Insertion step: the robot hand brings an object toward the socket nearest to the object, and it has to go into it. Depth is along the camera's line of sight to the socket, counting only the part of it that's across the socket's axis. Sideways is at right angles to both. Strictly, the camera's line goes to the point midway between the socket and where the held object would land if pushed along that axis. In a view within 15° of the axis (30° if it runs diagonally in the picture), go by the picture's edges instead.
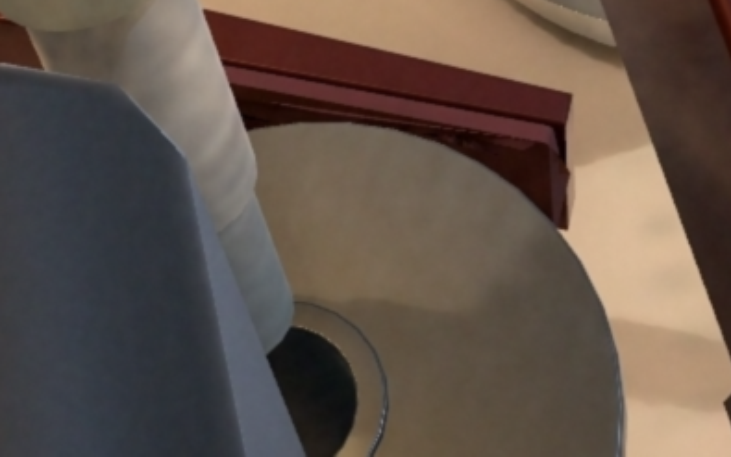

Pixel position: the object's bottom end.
[237, 319]
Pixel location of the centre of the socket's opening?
[272, 404]
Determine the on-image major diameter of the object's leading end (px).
119 px
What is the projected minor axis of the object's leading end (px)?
99 px
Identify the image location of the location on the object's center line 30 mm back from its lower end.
[143, 89]
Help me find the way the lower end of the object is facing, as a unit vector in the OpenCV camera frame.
[0.28, 0.72, 0.64]
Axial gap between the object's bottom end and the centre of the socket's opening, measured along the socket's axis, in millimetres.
2.5 mm
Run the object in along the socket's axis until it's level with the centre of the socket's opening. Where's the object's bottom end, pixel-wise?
[246, 334]
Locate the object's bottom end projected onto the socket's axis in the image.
[263, 390]
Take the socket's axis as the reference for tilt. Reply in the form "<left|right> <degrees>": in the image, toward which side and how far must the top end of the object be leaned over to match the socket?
left 6
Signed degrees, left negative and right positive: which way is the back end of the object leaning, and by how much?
+6°
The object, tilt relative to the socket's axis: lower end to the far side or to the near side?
Near side
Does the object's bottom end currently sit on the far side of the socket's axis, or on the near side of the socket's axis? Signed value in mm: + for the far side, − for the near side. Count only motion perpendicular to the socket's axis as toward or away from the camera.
6.8
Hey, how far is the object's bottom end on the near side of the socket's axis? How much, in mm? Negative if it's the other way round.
-6.8
